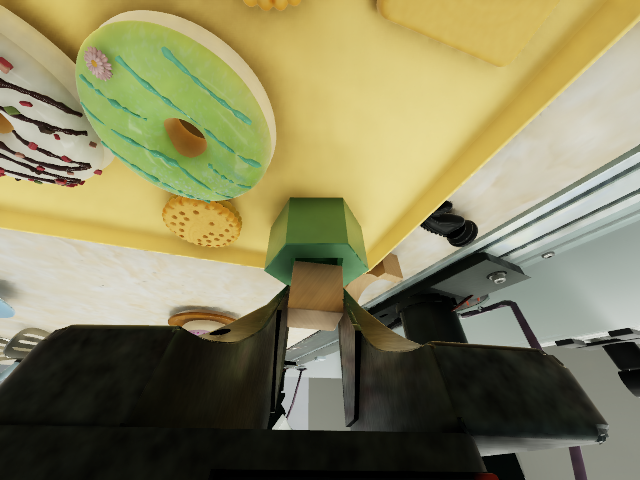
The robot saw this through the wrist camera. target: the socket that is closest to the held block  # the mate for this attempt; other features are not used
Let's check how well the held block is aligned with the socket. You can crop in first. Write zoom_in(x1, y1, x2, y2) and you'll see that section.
zoom_in(250, 240, 350, 340)
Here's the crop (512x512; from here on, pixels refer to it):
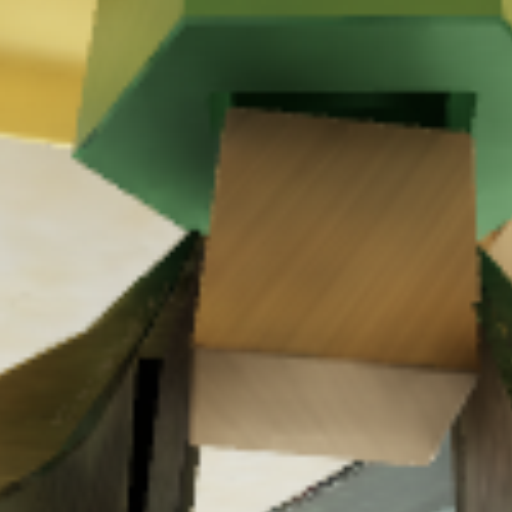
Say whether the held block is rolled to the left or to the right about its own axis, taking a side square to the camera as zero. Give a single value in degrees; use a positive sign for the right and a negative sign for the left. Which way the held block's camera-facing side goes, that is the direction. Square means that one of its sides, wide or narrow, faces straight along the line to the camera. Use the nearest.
5.2
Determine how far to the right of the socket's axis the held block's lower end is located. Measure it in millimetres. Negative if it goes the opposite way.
-0.7
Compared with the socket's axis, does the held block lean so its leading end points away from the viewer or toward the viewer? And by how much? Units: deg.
Away, 3.4°
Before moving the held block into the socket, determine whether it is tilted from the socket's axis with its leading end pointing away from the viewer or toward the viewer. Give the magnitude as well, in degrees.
Away, 3.4°
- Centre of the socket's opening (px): [341, 159]
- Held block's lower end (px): [336, 182]
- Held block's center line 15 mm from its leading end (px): [330, 291]
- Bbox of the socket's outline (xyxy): [205, 90, 478, 217]
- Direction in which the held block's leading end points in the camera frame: [0.04, -0.75, 0.65]
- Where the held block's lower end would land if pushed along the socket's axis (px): [336, 161]
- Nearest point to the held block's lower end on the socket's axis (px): [342, 180]
